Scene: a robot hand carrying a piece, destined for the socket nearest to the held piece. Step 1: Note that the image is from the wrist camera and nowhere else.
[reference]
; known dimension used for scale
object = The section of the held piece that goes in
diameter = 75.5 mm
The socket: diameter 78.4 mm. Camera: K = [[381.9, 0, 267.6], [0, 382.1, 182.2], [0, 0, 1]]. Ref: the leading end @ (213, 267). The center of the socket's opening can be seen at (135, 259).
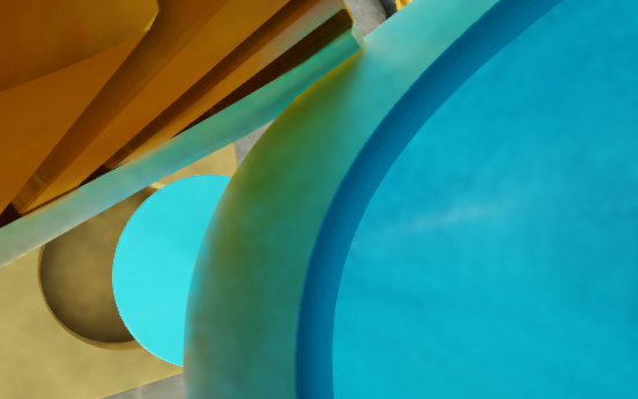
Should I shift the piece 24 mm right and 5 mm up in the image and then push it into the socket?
No. That move goes the wrong way. Tilt the piece's rear end 2° right and 7° up in the image, pivoting on its leading end. Shift the piece 24 mm left and 5 mm up in the image. Then push it straight in.
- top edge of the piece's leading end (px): (220, 175)
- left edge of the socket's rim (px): (38, 255)
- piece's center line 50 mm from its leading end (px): (266, 279)
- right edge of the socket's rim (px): (214, 262)
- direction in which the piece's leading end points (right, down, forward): [-0.43, 0.12, 0.89]
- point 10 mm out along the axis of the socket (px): (139, 257)
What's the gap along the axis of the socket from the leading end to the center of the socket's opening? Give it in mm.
Unclear from nearly end-on: roughly 24 to 44 mm. A look from the side would settle it.
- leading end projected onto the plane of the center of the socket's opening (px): (185, 271)
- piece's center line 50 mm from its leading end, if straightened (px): (272, 257)
